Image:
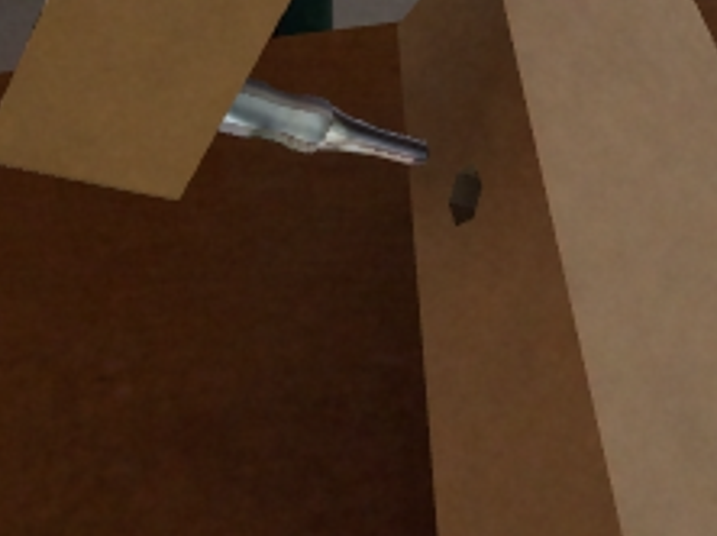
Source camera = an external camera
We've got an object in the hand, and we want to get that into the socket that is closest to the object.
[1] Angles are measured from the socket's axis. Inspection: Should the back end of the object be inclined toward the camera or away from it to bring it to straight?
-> The back end should be inclined 3° toward the camera.
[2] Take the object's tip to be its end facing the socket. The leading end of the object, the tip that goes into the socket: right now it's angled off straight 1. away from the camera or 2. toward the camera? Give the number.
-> 2
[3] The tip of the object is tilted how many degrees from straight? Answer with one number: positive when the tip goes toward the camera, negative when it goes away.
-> +3°
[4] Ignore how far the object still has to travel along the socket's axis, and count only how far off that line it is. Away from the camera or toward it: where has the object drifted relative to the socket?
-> Toward it
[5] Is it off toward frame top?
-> Yes
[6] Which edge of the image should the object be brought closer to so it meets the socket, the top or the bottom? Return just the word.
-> bottom
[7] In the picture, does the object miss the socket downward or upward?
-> It misses upward in the picture.
